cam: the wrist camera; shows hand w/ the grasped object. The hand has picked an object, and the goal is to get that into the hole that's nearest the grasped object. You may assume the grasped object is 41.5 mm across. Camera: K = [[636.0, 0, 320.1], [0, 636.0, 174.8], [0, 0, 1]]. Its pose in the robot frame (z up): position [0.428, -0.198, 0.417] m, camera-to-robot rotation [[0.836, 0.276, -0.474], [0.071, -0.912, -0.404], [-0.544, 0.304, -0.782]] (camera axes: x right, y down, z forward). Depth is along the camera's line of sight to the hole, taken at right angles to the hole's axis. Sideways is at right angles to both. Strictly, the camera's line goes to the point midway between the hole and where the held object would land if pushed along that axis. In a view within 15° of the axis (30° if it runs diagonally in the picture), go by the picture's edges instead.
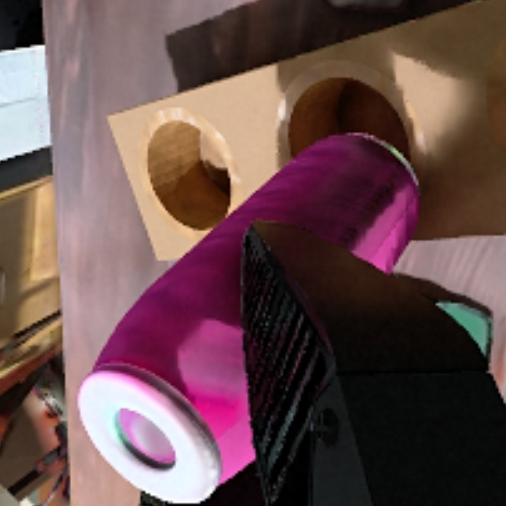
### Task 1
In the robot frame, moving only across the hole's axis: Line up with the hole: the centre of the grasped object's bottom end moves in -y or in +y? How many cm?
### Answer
1.00 cm +y
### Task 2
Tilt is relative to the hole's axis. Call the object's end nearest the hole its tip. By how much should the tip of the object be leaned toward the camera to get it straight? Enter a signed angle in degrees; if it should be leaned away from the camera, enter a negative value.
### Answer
3°
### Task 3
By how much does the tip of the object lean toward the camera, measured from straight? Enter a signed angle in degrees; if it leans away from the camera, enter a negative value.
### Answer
-3°
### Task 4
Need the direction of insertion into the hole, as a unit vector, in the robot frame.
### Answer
[0.00, 0.00, -1.00]
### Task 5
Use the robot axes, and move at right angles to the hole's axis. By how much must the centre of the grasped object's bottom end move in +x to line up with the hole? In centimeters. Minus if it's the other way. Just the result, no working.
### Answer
-0.94
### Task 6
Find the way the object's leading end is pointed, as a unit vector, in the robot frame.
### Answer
[-0.14, 0.09, -0.99]
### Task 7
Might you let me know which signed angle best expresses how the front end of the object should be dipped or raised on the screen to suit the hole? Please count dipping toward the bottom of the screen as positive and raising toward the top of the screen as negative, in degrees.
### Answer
+9°
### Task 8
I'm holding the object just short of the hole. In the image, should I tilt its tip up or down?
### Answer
Down
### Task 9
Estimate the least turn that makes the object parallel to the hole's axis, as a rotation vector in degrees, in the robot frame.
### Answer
[-5, -8, 0]
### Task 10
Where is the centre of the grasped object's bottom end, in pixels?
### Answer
(363, 188)
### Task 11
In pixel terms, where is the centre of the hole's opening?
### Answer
(345, 147)
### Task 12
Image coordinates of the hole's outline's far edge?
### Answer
(299, 175)
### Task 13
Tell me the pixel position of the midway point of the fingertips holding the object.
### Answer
(230, 279)
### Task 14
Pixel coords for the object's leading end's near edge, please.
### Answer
(409, 162)
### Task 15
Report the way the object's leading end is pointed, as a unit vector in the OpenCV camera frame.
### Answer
[0.43, -0.42, 0.80]
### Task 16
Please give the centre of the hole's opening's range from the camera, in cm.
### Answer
19.9 cm
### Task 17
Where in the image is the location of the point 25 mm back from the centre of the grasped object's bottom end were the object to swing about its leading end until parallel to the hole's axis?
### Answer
(318, 216)
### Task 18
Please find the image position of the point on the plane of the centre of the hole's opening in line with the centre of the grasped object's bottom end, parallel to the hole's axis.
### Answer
(368, 184)
